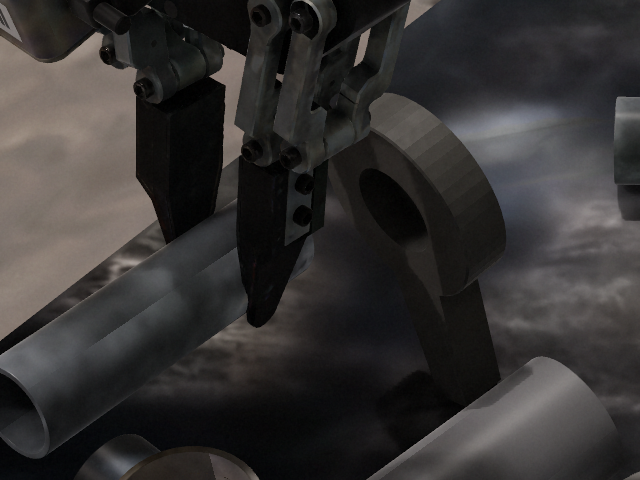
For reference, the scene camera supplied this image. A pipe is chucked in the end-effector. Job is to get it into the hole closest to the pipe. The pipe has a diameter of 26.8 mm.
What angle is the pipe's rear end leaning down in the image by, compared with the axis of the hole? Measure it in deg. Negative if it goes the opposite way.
-1
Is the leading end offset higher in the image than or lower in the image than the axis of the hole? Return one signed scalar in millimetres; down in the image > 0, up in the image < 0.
-14.8
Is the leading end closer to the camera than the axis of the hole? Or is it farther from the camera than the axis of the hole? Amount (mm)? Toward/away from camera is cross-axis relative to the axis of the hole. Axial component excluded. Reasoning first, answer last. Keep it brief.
Leading end at (278, 229), hole at (393, 210)
Gap along the axis ≈ 29.4 mm
Pushed straight in, it lands at (356, 171)
Its miss has a component of 6.1 px farther from the camera
Scale that way ≈ 1.49 px/mm
Offset = 6.1 / 1.49 = 4.1 mm
Answer: 4.1 mm farther
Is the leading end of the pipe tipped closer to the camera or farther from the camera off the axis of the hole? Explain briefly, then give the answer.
If it were straight, the pipe would be seen about 68° from end-on
It's seen about 54° from end-on
Its rear end leans 68 - 54 = 14° closer to the camera, so its leading end points farther from the camera
Answer: farther
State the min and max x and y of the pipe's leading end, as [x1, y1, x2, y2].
[242, 186, 314, 272]
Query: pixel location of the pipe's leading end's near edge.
(301, 212)
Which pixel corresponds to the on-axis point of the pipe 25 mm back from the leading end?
(215, 272)
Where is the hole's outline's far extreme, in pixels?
(376, 222)
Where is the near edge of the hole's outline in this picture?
(410, 198)
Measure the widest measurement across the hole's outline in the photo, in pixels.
101
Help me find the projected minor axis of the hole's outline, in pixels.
42
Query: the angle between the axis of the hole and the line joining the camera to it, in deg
65
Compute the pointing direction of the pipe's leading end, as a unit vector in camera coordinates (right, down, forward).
[0.66, -0.46, 0.60]
